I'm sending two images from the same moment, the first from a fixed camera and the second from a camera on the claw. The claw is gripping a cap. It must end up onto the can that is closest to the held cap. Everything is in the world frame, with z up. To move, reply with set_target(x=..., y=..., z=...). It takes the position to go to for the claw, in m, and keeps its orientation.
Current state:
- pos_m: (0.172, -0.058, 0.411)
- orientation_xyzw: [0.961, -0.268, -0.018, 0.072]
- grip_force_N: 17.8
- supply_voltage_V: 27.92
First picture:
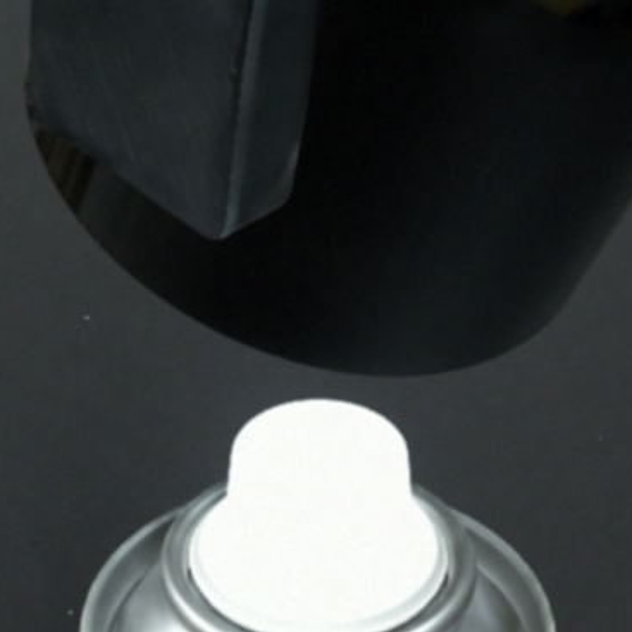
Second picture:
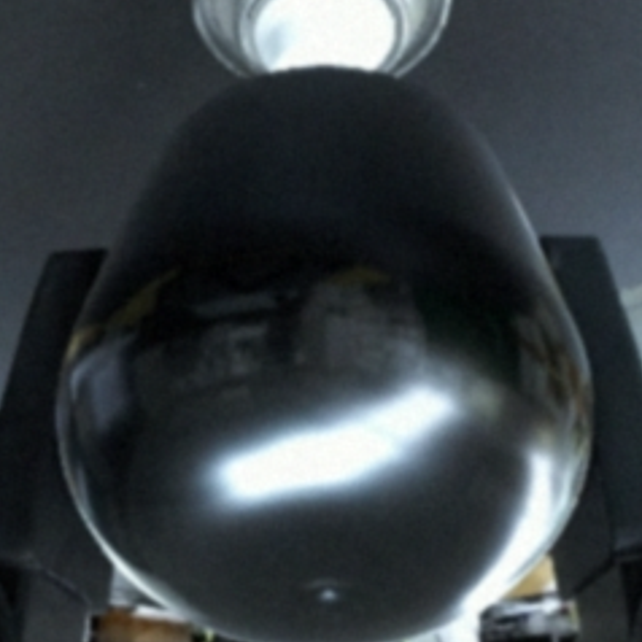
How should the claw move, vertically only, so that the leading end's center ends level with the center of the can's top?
set_target(x=0.172, y=-0.058, z=0.377)

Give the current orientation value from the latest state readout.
[0.961, -0.268, -0.018, 0.072]

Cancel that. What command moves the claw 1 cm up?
set_target(x=0.172, y=-0.058, z=0.421)
